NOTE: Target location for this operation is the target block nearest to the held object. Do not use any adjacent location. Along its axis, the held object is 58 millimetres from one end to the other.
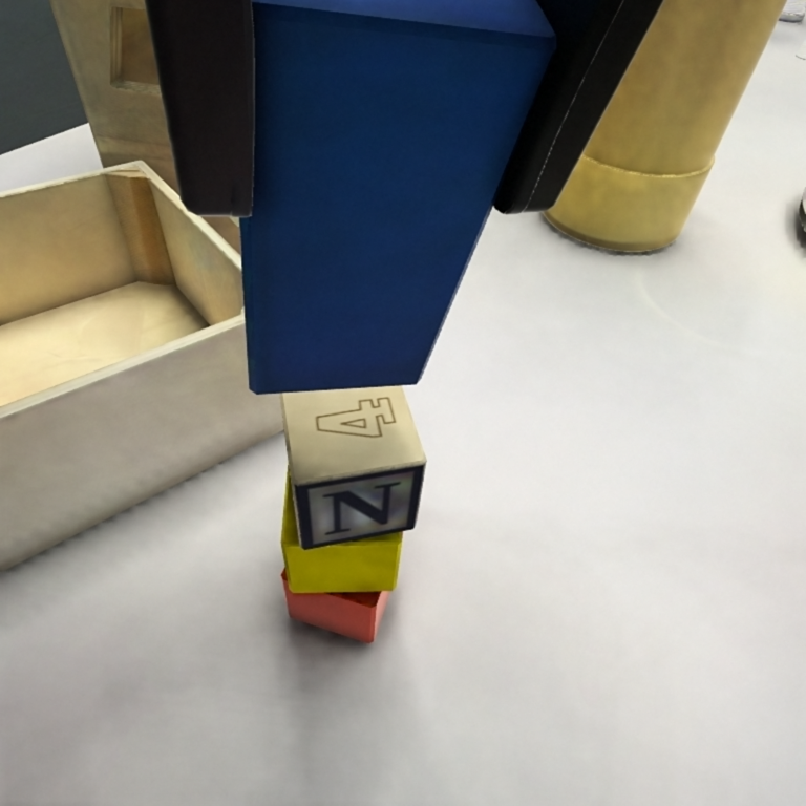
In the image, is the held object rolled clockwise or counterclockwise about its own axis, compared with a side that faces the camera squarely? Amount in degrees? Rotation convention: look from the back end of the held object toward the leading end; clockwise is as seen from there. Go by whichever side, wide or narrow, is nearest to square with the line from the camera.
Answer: counterclockwise, 14 degrees
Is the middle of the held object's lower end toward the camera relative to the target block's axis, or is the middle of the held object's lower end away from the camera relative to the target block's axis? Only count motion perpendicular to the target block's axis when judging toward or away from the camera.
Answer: toward
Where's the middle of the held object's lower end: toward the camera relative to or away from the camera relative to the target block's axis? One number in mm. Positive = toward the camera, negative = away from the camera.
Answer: +4.8
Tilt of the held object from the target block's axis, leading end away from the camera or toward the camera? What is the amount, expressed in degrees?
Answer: away, 12 degrees
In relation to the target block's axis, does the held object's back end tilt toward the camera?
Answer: yes
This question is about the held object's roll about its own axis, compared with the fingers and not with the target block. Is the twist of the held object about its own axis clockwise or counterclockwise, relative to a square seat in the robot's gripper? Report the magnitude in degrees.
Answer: clockwise, 3 degrees
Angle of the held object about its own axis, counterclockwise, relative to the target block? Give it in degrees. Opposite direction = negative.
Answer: -1
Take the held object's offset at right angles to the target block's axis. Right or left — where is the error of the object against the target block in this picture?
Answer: Left
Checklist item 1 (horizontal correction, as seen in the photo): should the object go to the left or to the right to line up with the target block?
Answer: Right
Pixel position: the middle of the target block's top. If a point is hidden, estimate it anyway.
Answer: (349,421)
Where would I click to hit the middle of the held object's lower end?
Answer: (328,323)
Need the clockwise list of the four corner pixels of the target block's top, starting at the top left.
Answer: (277,383), (397,369), (429,463), (291,485)
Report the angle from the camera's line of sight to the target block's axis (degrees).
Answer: 41 degrees
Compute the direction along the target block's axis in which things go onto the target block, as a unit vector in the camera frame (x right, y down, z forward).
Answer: [-0.07, 0.68, 0.73]
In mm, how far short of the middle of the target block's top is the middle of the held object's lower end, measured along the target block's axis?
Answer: 32.7 mm
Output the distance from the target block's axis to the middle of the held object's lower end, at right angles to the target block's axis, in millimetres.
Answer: 6.2 mm
